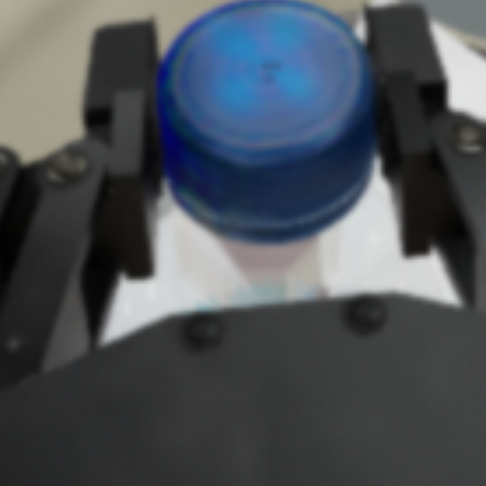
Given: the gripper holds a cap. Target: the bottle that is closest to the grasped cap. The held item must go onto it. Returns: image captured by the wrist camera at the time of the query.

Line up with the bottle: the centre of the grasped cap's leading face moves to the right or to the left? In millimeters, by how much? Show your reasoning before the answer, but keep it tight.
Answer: Leading end at (269, 152), bottle at (257, 198)
Gap along the axis ≈ 9.3 mm
Pushed straight on, it lands at (270, 186)
Its miss has a component of 13.4 px to the right
Scale that way ≈ 6.61 px/mm
Offset = 13.4 / 6.61 = 2.0 mm
=> 2.0 mm left

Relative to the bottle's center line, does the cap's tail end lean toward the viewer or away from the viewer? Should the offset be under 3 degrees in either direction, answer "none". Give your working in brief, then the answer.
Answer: If it were straight, the cap would be seen about 32° from end-on
It's seen about 39° from end-on
Its tail end leans 39 - 32 = 7° away from the viewer, so its leading end points toward the viewer
=> Away
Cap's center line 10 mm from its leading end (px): (267, 105)
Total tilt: 7 degrees
